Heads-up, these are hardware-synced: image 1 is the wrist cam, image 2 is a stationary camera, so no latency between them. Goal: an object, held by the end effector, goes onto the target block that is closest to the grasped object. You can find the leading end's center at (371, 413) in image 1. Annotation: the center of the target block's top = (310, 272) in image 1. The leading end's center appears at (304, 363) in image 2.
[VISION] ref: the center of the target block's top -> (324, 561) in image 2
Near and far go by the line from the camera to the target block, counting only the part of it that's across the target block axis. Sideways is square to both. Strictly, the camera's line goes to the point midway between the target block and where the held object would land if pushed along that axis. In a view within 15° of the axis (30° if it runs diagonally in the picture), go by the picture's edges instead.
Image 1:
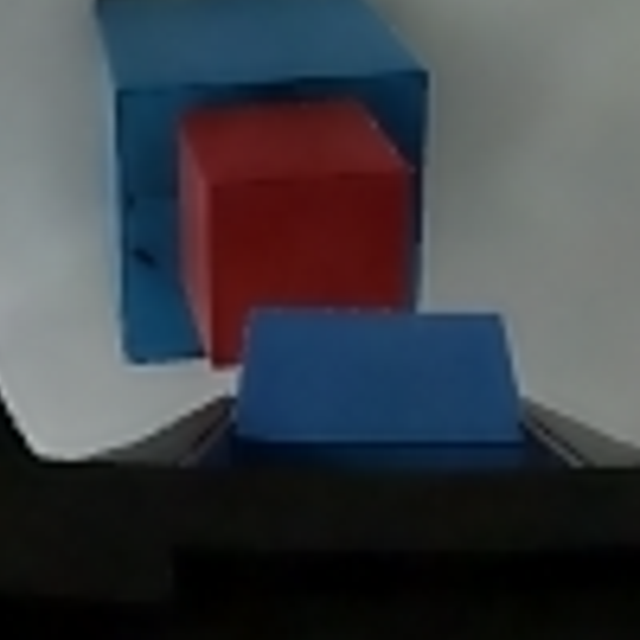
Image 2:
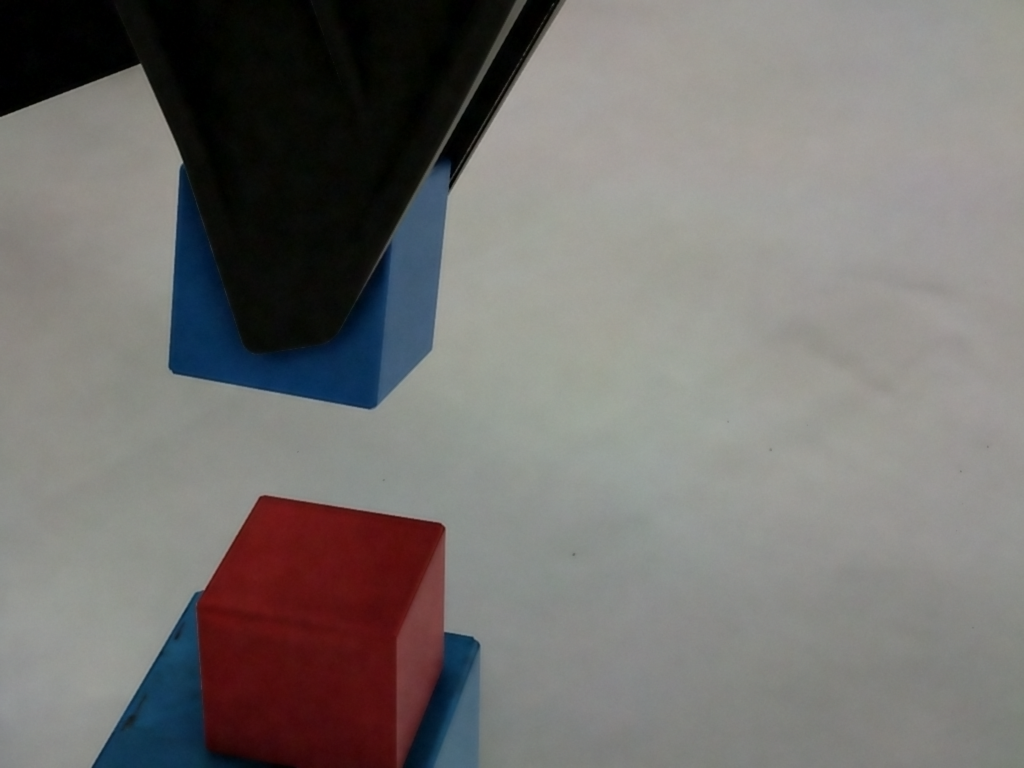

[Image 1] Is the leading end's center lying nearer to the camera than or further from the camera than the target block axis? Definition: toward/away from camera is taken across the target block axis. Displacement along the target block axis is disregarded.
further
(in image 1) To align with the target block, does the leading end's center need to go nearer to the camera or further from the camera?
nearer
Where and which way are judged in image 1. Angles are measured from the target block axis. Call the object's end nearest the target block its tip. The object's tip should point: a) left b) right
a
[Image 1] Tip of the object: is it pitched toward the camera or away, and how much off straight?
Away, 7°
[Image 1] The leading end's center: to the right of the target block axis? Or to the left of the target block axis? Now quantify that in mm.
0.9 mm left
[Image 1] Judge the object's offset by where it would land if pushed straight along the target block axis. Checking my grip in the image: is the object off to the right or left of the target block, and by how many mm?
Left, 0.9 mm
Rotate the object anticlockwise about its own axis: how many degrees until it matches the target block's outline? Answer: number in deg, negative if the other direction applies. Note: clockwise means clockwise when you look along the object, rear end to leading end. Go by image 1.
1
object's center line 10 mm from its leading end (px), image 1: (372, 459)
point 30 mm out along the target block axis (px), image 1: (365, 384)
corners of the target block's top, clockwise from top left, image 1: (206, 183), (414, 167), (407, 352), (210, 373)
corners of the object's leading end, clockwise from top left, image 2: (165, 374), (242, 319), (433, 352), (375, 412)
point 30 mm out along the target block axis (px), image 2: (318, 388)
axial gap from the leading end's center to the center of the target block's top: 33.7 mm
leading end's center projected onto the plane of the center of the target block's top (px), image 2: (311, 558)
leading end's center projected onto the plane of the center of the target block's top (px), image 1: (309, 285)
